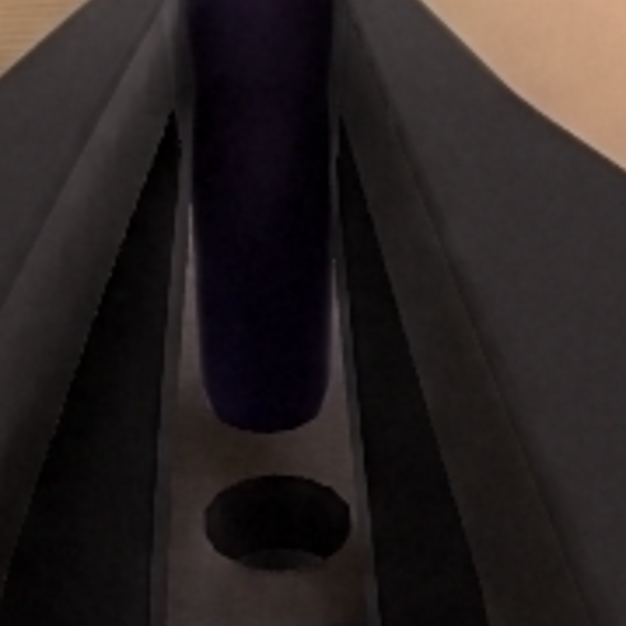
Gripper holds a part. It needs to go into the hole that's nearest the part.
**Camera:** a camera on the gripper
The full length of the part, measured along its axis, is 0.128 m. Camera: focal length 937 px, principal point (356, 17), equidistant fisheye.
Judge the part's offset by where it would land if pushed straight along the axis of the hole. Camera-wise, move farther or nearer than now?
Nearer
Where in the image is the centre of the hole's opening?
(277, 520)
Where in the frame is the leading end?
(267, 408)
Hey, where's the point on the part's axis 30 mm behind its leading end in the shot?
(261, 127)
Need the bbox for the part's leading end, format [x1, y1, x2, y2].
[208, 377, 325, 442]
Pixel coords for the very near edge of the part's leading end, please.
(268, 443)
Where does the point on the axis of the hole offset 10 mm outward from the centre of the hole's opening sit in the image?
(274, 446)
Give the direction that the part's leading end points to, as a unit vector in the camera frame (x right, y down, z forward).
[-0.02, 0.98, 0.18]
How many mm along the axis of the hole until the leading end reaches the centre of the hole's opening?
11.4 mm
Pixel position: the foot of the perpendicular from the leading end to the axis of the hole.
(274, 434)
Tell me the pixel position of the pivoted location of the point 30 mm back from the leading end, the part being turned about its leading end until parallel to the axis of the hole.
(259, 128)
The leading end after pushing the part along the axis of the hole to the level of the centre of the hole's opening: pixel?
(270, 492)
